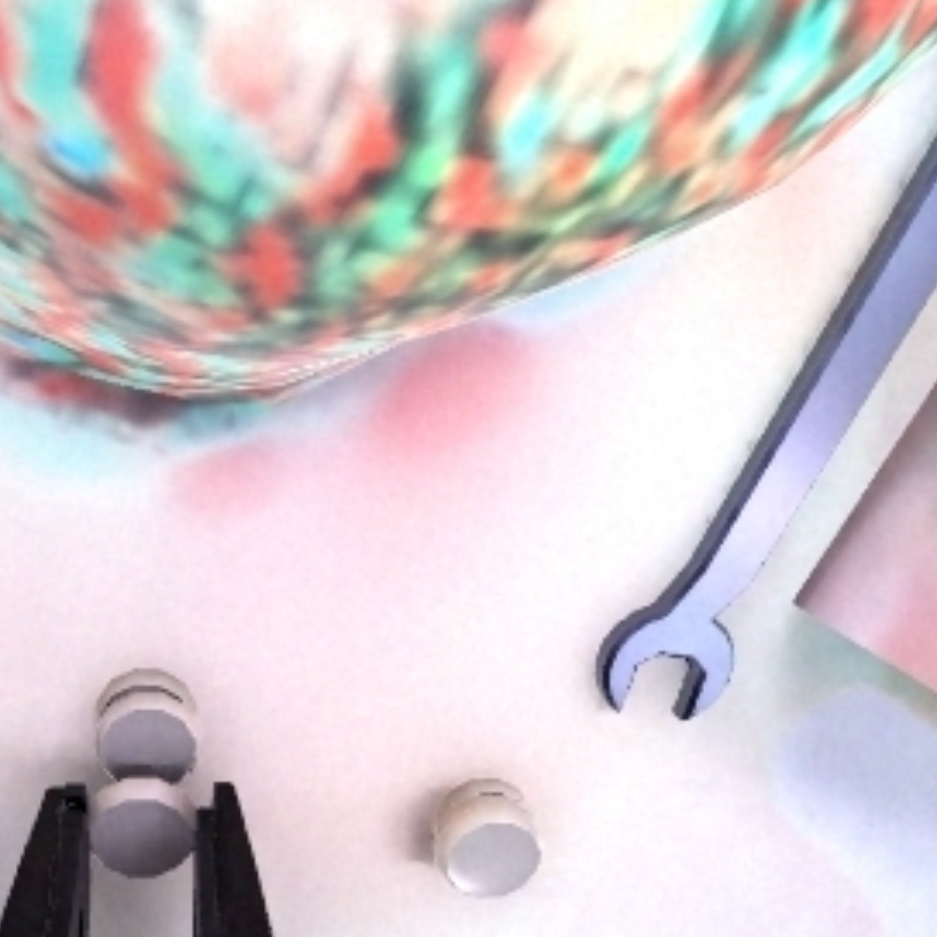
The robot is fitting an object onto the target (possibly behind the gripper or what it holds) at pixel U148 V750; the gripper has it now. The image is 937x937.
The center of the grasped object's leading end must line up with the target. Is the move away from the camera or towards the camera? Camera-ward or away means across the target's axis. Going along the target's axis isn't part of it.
towards
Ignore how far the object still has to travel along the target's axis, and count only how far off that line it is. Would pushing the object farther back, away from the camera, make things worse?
Yes
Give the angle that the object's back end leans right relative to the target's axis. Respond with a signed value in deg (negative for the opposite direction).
1
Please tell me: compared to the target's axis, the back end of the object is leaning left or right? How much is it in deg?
right, 1°
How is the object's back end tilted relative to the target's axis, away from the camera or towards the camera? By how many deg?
away, 5°
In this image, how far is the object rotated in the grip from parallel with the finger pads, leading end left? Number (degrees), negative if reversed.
0
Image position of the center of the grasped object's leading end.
(142, 817)
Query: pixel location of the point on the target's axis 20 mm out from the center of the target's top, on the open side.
(142, 832)
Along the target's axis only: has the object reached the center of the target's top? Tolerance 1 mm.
no
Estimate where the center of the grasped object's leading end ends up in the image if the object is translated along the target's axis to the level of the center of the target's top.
(145, 784)
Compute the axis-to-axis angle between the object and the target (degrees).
5°
